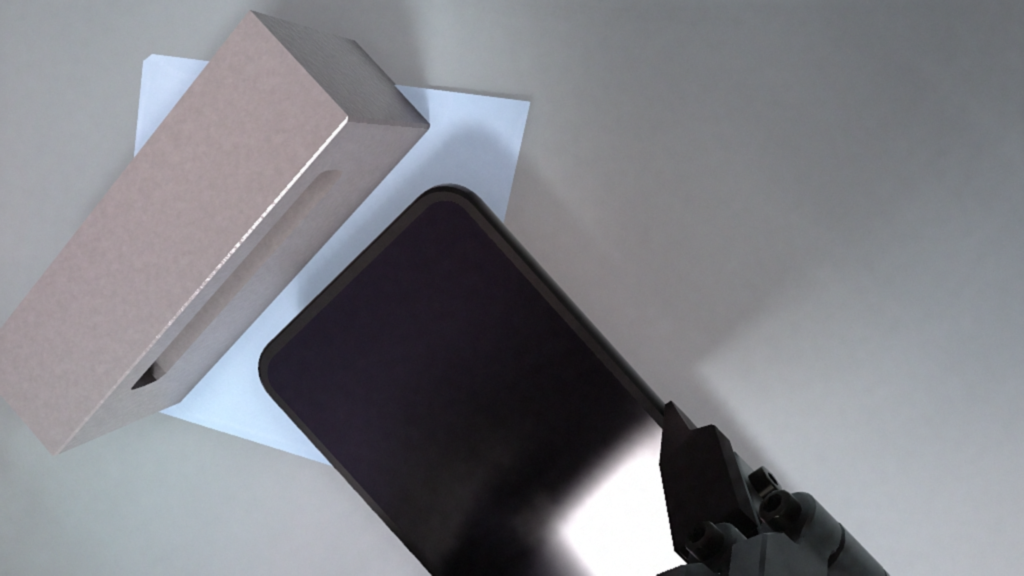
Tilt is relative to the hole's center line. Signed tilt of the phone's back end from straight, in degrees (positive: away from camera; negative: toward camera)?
+5.1°
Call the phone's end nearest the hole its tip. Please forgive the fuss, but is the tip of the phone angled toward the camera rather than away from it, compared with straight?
Yes
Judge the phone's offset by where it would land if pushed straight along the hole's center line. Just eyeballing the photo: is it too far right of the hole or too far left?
It's too far right.
